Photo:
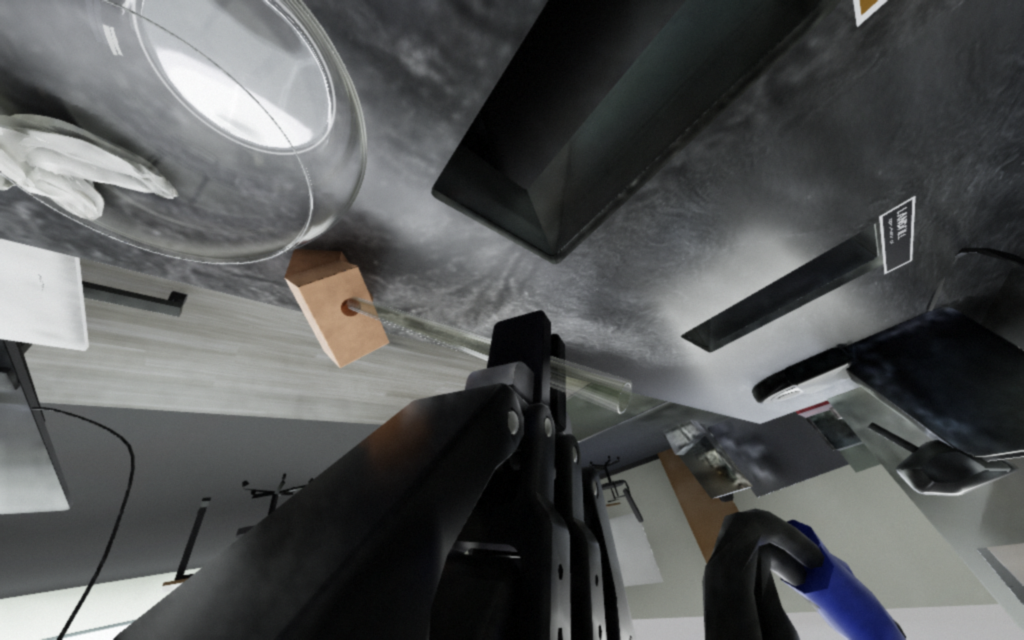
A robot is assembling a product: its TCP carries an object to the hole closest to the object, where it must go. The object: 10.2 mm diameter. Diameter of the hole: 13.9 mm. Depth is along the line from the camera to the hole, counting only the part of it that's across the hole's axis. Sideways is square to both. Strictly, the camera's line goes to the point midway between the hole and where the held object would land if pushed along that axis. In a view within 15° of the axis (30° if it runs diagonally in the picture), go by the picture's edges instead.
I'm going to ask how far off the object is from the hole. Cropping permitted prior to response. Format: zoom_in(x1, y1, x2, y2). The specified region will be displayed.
zoom_in(300, 250, 400, 350)
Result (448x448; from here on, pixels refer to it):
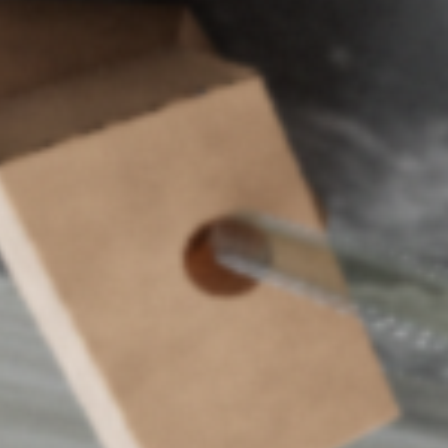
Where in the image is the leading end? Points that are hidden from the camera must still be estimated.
(241, 238)
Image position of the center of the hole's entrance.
(228, 257)
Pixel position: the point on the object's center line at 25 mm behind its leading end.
(302, 260)
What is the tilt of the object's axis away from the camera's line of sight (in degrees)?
21
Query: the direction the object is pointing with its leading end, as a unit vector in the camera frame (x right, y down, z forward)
[-0.72, -0.17, 0.67]
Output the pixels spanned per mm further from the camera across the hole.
6.1
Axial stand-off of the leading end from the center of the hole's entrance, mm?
0.9 mm
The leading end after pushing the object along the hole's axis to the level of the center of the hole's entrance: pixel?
(239, 237)
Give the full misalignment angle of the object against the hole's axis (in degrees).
4
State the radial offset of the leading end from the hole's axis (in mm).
3.6
